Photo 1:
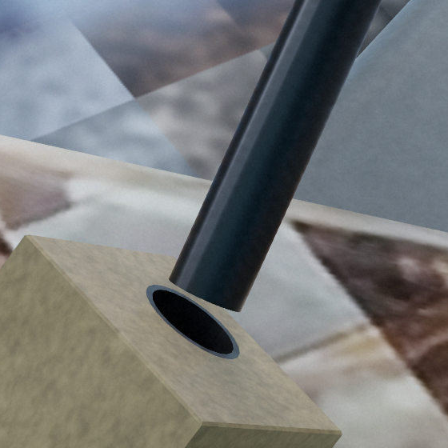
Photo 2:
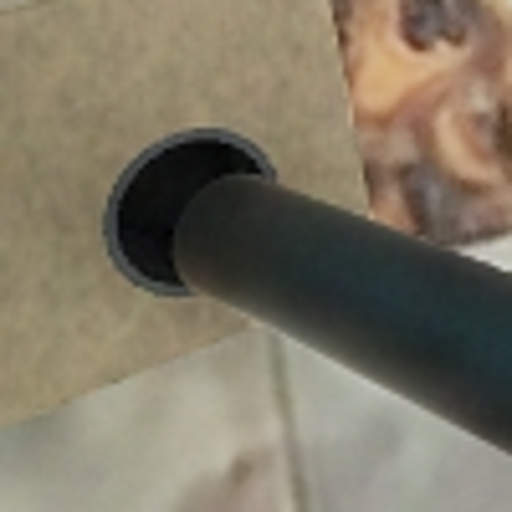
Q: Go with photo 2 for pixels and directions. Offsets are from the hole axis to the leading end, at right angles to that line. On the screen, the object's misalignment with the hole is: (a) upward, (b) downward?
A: (b) downward
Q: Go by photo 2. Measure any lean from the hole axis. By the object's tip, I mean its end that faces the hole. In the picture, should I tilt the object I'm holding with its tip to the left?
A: No
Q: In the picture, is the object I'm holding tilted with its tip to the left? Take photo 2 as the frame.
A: Yes
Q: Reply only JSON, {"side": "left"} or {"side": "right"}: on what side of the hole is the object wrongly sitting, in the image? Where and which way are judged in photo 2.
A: {"side": "right"}
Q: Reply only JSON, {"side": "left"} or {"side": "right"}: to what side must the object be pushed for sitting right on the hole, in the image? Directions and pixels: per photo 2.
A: {"side": "left"}
